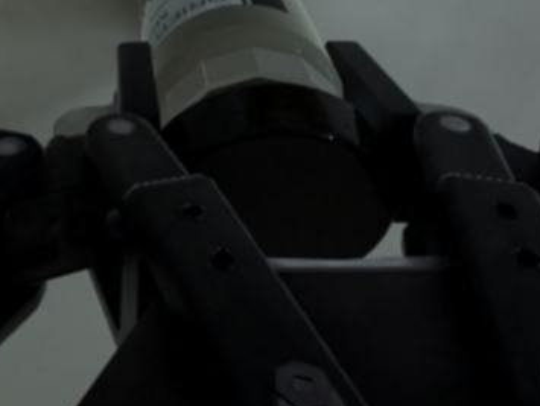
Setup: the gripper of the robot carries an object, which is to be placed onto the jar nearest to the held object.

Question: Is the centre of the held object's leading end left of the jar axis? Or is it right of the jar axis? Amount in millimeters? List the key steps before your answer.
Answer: Leading end at (260, 167), jar at (257, 155)
Gap along the axis ≈ 4.2 mm
Pushed straight on, it lands at (256, 153)
Its miss has a component of 0.4 px left
Scale that way ≈ 5.09 px/mm
Offset = 0.4 / 5.09 = 0.1 mm
Answer: Left, 0.1 mm

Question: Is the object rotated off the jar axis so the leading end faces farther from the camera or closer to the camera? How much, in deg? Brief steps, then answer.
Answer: If it were straight, the object would be seen about 40° from end-on
It's seen about 51° from end-on
Its back end leans 51 - 40 = 11° farther from the camera, so its leading end points closer to the camera
Answer: Closer, 11 degrees
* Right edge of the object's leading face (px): (377, 144)
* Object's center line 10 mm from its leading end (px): (270, 212)
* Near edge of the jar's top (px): (235, 74)
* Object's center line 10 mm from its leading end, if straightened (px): (270, 204)
